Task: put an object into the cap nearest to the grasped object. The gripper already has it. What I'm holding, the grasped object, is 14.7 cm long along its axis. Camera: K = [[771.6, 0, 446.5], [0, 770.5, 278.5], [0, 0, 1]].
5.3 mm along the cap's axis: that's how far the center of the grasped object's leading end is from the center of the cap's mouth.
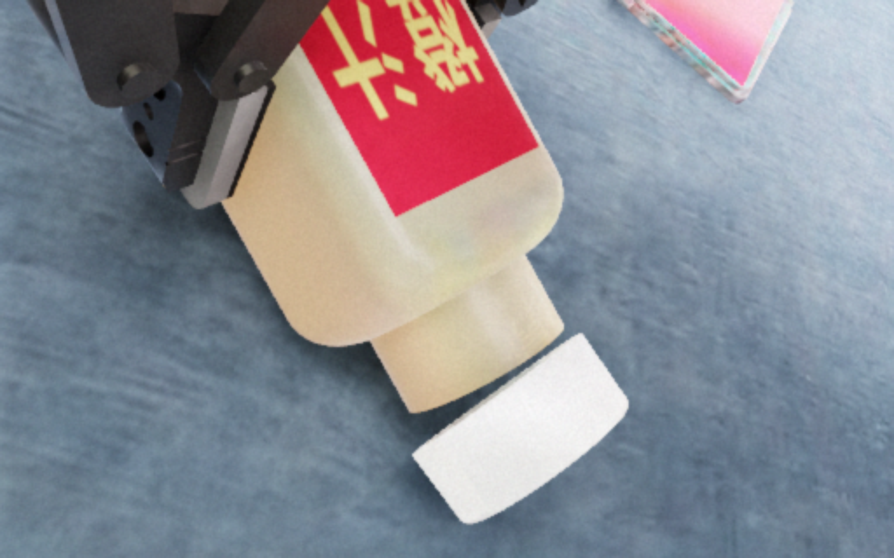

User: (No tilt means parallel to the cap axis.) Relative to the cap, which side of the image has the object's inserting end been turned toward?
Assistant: Left
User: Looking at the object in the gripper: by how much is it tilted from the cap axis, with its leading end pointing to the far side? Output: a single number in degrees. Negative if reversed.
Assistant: 10
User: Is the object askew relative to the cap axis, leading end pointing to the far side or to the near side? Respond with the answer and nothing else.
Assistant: far side
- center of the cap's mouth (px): (496, 393)
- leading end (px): (485, 366)
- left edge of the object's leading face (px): (408, 409)
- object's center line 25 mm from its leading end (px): (424, 256)
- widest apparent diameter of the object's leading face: 177 px
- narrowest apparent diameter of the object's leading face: 28 px
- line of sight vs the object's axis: 81 degrees
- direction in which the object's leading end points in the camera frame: [0.48, 0.87, 0.04]
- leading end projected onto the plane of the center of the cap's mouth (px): (501, 388)
